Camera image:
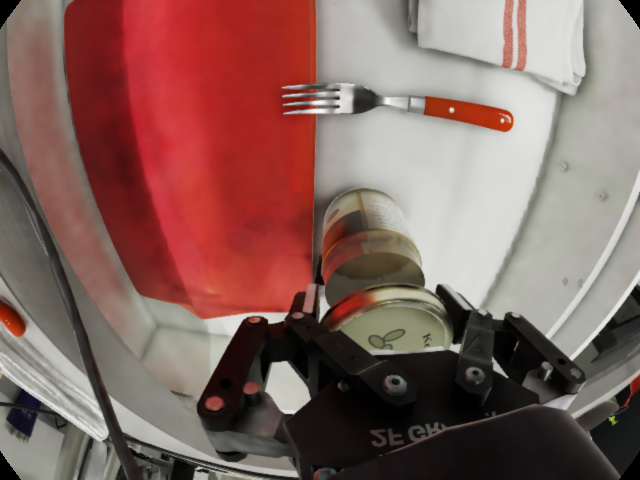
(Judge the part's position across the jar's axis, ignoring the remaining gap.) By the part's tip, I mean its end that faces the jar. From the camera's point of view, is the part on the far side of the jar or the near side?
The near side
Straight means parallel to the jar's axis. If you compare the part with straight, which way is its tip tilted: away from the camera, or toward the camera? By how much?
Away from the camera, 10 degrees
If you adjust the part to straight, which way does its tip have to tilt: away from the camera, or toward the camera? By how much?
Toward the camera, 10 degrees
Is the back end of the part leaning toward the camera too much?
Yes
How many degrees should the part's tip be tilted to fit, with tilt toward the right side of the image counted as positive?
2°
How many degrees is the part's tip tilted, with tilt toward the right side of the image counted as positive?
-2°
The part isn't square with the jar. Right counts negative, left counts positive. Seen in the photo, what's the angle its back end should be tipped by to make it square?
2°
